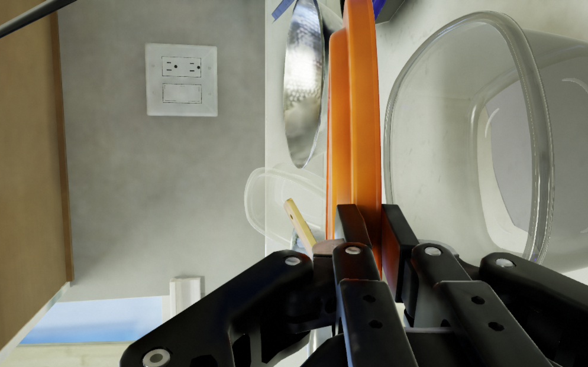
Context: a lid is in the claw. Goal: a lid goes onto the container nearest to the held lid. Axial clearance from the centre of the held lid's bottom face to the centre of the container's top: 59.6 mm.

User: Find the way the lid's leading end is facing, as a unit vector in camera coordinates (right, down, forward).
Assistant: [1.00, 0.01, -0.08]

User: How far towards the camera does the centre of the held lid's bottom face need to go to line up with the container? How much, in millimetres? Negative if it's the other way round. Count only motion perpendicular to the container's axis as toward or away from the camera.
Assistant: -15.6

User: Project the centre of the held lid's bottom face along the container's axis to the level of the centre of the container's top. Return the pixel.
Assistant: (451, 163)

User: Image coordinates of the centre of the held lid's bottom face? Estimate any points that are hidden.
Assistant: (360, 164)

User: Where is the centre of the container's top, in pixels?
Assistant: (437, 163)

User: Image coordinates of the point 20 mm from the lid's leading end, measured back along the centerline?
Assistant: (327, 163)

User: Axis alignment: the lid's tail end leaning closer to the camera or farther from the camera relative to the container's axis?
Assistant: farther

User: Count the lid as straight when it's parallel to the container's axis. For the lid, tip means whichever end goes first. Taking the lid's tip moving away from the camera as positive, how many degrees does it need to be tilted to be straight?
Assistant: 16°
